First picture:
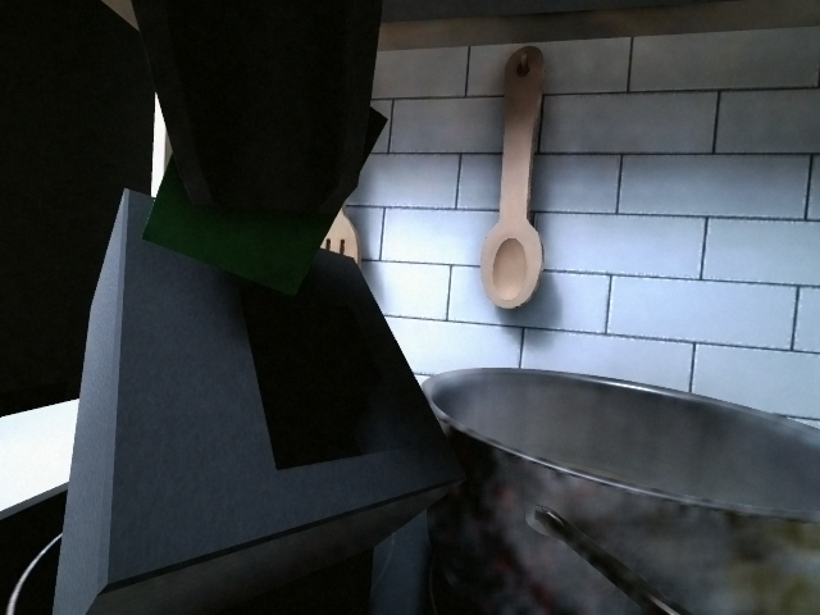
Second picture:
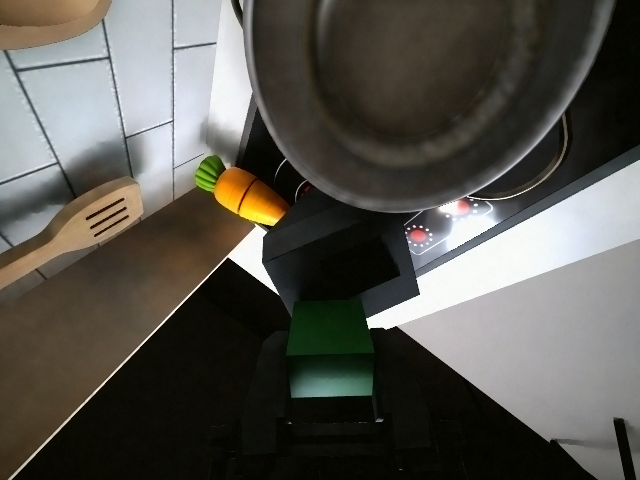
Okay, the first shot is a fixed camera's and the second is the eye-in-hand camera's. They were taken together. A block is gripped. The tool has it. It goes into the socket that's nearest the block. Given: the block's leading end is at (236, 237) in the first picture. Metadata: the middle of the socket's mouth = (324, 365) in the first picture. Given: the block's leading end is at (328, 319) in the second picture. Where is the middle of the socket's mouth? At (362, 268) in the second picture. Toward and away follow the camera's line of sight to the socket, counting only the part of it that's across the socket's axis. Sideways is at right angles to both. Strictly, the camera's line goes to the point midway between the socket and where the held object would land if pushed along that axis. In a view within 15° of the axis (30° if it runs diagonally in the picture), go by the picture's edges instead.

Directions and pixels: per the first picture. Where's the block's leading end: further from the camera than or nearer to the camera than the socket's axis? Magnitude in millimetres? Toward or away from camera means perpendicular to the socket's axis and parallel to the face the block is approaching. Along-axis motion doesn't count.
Further, 16.2 mm
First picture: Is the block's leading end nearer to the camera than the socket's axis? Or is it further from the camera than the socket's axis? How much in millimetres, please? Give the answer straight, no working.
Further, 16.2 mm
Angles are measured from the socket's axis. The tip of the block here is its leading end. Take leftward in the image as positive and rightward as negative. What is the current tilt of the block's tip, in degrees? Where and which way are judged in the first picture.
-3°
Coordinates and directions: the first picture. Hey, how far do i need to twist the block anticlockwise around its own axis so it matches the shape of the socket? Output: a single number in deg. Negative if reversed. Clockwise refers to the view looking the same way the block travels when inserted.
18
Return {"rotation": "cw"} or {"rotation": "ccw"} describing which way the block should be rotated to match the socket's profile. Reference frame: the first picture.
{"rotation": "ccw"}
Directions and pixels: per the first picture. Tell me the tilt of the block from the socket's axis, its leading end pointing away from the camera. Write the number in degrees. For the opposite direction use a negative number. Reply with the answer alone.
-11
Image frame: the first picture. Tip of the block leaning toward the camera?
Yes
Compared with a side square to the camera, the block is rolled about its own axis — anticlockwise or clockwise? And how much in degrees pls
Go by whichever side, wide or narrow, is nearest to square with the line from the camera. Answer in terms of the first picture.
Anticlockwise, 1 degree
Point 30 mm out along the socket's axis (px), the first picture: (402, 265)
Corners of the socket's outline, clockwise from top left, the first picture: (238, 287), (350, 308), (413, 446), (276, 470)
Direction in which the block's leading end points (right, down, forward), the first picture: [-0.52, 0.80, 0.29]
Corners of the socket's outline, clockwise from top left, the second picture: (319, 261), (388, 231), (400, 275), (337, 303)
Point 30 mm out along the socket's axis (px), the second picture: (384, 298)
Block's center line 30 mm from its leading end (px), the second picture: (330, 362)
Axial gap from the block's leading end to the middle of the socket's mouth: 7.3 mm
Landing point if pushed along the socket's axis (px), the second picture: (325, 311)
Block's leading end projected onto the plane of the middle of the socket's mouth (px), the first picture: (225, 261)
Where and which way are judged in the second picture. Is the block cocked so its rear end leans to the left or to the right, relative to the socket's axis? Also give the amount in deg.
Left, 11 degrees
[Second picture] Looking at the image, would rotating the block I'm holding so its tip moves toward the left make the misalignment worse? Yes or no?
No
